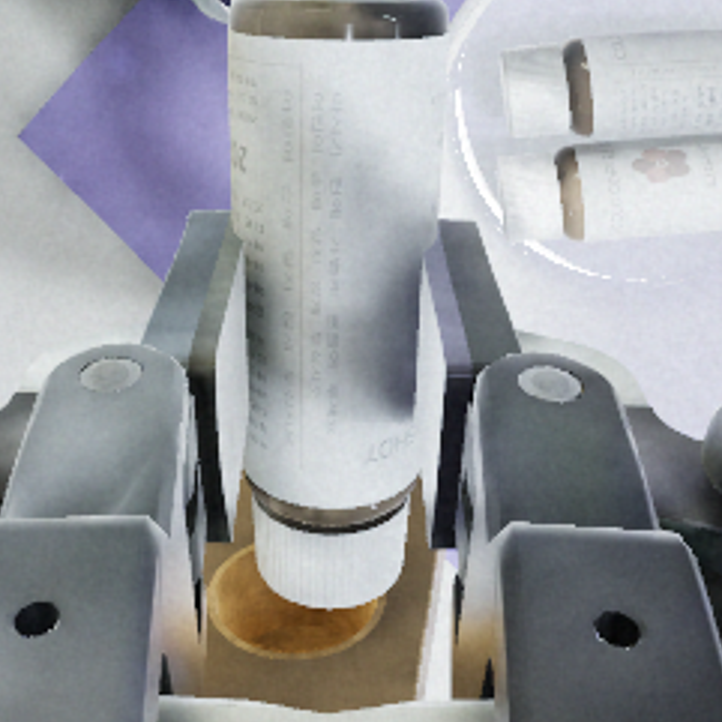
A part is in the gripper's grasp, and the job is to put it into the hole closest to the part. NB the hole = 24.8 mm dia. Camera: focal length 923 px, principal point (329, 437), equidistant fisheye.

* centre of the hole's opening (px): (296, 593)
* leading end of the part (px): (329, 561)
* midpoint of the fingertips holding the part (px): (333, 288)
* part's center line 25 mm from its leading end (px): (332, 413)
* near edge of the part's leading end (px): (332, 611)
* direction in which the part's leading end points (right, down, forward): [-0.01, 0.84, 0.54]
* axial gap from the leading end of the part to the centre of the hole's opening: 8 mm
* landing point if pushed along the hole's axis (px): (330, 600)
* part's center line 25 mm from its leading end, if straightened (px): (327, 416)
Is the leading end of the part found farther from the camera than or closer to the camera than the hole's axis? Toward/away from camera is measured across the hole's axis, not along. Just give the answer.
closer
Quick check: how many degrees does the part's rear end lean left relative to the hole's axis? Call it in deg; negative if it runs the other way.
-1
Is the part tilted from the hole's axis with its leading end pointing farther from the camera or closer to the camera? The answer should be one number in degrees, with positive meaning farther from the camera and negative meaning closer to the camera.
-2
